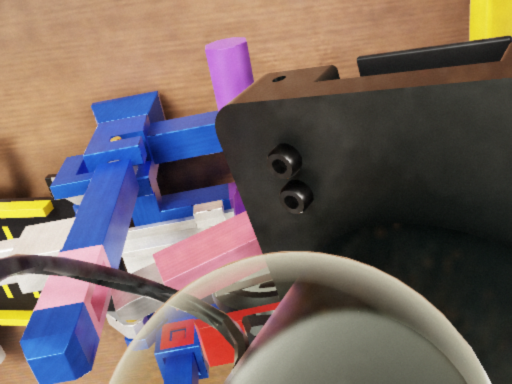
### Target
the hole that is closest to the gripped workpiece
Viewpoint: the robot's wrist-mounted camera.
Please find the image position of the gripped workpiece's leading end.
(115, 305)
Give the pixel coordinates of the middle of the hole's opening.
(100, 290)
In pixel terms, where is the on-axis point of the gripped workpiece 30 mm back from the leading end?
(222, 254)
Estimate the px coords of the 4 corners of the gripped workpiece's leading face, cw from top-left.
(109, 287), (115, 299), (121, 323), (114, 311)
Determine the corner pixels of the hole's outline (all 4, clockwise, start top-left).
(102, 260), (109, 280), (99, 322), (90, 301)
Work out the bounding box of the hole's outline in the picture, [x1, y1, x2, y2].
[90, 260, 109, 322]
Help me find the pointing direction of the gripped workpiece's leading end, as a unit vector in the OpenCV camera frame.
[-0.89, 0.41, -0.19]
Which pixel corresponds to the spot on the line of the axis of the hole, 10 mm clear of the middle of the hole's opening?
(139, 282)
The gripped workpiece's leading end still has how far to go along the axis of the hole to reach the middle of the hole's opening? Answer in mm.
2.2 mm
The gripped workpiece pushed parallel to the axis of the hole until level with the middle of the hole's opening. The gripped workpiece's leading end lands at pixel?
(107, 306)
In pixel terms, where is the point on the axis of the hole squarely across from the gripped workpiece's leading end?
(109, 288)
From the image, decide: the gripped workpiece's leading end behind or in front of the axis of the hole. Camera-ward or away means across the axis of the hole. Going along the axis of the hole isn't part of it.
Behind
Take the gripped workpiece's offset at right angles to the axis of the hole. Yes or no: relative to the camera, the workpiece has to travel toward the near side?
Yes
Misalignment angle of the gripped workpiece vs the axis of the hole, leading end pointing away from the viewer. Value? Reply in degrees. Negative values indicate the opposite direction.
-10
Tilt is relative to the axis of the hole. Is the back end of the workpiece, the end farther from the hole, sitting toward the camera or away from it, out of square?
Away from it
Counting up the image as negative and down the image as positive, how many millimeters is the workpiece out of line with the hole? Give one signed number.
+4.4 mm
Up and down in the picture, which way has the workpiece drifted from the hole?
Down
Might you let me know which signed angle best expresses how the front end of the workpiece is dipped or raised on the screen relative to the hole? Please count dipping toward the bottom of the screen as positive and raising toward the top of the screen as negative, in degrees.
+15°
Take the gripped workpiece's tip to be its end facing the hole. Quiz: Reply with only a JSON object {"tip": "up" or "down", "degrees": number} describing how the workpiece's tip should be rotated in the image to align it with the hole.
{"tip": "up", "degrees": 15}
